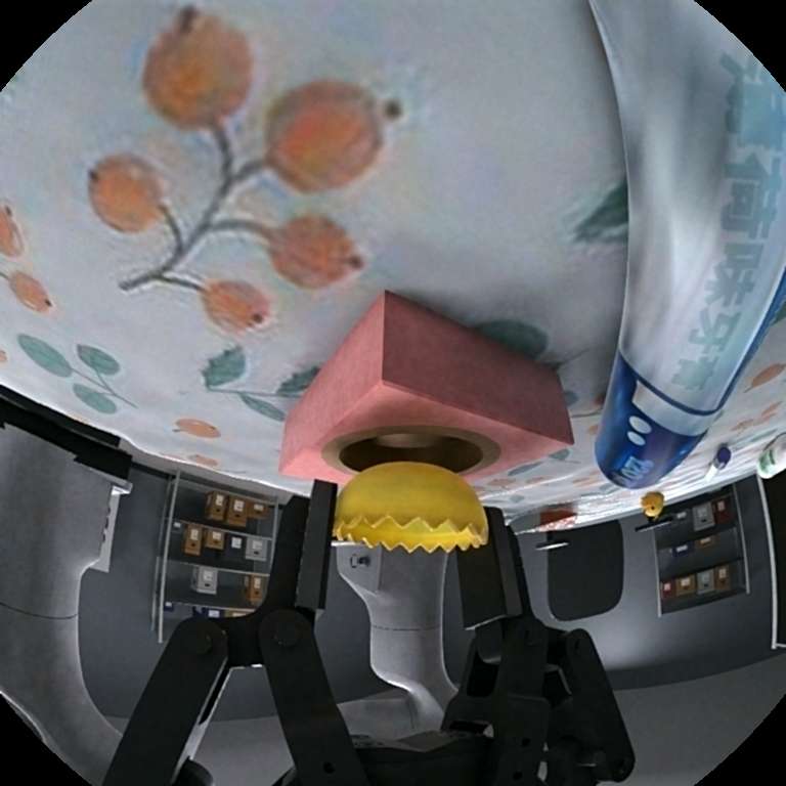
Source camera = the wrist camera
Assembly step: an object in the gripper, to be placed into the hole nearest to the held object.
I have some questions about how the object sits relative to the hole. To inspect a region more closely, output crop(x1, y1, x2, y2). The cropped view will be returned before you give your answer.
crop(200, 330, 480, 610)
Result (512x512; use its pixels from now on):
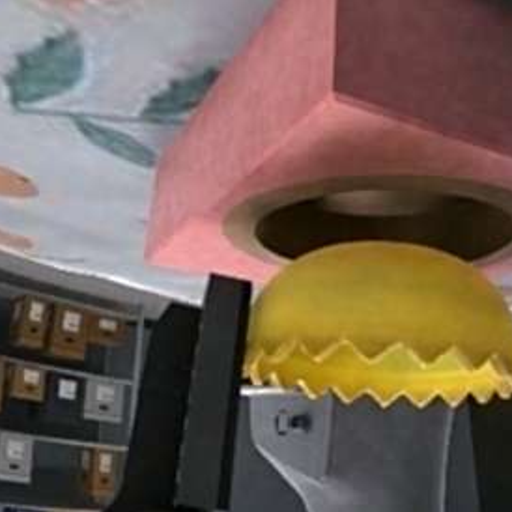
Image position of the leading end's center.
(386, 265)
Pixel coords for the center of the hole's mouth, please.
(386, 239)
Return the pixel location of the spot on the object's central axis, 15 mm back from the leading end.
(381, 350)
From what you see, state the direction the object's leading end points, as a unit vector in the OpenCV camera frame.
[0.08, -0.83, 0.55]
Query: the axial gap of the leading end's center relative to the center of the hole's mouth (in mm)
4.8
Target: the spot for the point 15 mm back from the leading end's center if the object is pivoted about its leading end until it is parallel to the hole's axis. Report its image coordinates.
(387, 351)
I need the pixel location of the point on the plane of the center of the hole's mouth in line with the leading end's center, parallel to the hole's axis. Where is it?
(386, 239)
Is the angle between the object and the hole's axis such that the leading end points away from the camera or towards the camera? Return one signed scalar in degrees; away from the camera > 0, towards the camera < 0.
+4
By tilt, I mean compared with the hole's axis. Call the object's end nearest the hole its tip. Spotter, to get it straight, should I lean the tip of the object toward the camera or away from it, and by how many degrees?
Toward the camera, 4°
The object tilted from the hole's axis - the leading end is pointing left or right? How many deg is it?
4 degrees right
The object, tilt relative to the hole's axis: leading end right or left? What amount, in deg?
4 degrees right
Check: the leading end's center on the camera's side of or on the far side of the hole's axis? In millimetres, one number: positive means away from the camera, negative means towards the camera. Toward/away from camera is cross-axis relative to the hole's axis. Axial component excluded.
-0.3
